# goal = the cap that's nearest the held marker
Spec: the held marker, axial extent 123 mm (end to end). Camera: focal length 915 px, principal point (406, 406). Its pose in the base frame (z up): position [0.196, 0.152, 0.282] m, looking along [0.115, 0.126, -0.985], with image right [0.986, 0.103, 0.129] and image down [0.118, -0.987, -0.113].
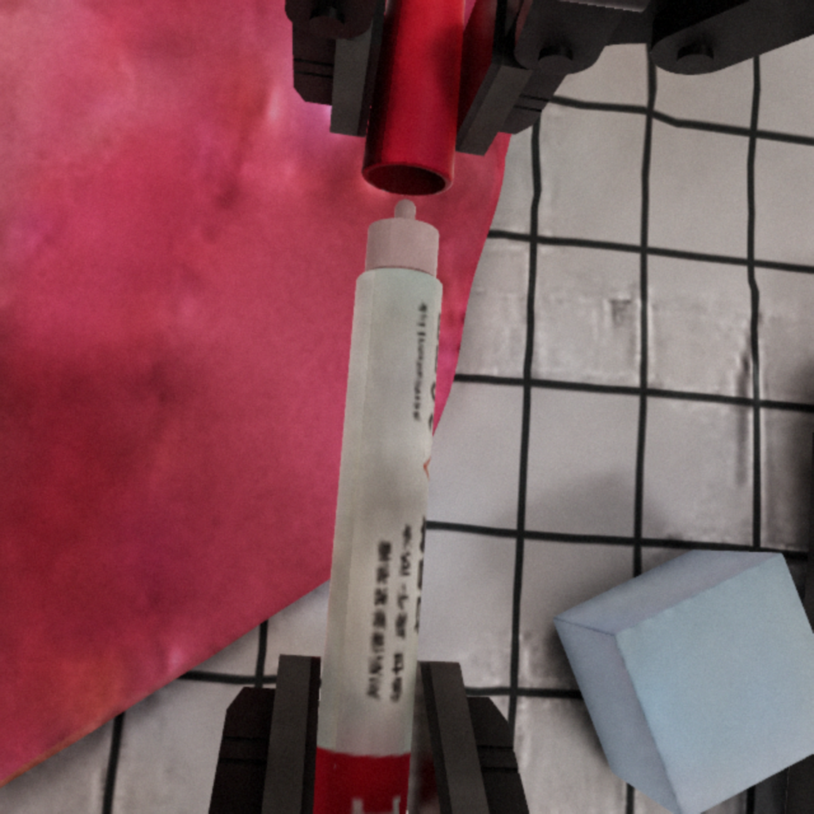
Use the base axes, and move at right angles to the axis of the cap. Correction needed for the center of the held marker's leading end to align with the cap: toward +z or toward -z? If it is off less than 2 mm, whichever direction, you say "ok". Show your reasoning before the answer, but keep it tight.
Move to the right ≈ -0.3 mm, along [1.00, 0.00, 0.09]
Move away from the viewer ≈ 0.1 mm, along [0.09, 0.00, -1.00]
z: -0.3 × 0.09 + 0.1 × -1.0 = -0.1 mm
Answer: ok
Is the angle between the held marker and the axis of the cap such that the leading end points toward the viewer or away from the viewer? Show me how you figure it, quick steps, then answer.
If it were straight, the held marker would be seen about 70° from end-on
It's seen about 66° from end-on
Its tail end leans 70 - 66 = 4° toward the viewer, so its leading end points away from the viewer
Answer: Away
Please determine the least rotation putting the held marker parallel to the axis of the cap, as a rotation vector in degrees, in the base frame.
[4, 0, -1]
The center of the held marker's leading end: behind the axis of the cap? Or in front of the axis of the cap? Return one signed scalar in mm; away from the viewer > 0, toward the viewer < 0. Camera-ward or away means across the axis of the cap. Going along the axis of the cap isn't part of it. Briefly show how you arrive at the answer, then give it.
Leading end at (406, 199), cap at (406, 180)
Gap along the axis ≈ 3.5 mm
Pushed straight in, it lands at (408, 180)
Its miss has a component of 0.2 px toward the viewer
Scale that way ≈ 2.06 px/mm
Offset = 0.2 / 2.06 = 0.1 mm
Answer: -0.1
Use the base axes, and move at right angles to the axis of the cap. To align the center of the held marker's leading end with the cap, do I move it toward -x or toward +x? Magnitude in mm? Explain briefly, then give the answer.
Move to the right ≈ -0.3 mm, along [1.00, 0.00, 0.09]
Move away from the viewer ≈ 0.1 mm, along [0.09, 0.00, -1.00]
x: -0.3 × 1.0 + 0.1 × 0.09 = -0.3 mm
Answer: -x, 0.3 mm
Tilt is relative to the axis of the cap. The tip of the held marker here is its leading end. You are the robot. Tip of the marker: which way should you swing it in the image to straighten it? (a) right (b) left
a
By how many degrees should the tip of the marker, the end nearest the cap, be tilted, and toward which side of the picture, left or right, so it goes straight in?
2° to the right
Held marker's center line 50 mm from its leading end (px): (384, 479)
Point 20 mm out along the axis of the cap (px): (394, 289)
